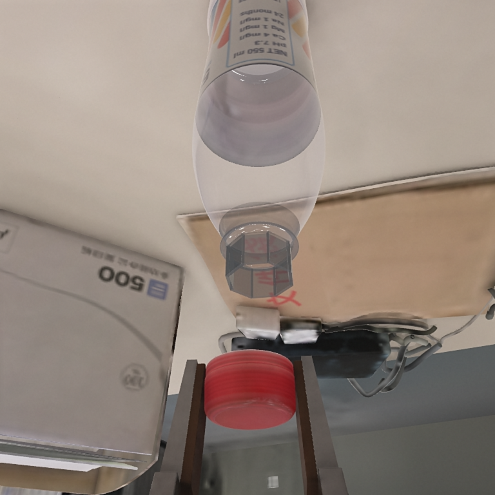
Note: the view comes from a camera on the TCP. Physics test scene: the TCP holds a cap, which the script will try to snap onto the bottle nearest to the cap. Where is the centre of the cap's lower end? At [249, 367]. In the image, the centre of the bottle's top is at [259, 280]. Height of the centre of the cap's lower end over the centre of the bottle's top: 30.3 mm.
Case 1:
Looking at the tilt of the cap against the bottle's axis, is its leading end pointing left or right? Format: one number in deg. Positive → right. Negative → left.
-1.0

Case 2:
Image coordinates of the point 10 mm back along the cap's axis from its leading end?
[250, 394]

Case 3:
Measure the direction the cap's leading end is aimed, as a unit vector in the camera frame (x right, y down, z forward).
[-0.01, -0.79, 0.61]

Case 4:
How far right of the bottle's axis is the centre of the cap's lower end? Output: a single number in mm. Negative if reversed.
-4

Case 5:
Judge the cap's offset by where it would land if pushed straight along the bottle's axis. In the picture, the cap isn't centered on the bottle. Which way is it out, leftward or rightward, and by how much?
Leftward, 4 mm

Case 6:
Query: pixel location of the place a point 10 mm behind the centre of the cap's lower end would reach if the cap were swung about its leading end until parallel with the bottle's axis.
[249, 395]

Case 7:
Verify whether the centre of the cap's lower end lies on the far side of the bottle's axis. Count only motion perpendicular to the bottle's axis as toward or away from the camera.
yes

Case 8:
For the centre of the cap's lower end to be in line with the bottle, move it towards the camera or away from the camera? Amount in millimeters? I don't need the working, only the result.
12 mm towards

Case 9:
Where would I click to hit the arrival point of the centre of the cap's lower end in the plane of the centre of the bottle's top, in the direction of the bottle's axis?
[249, 296]
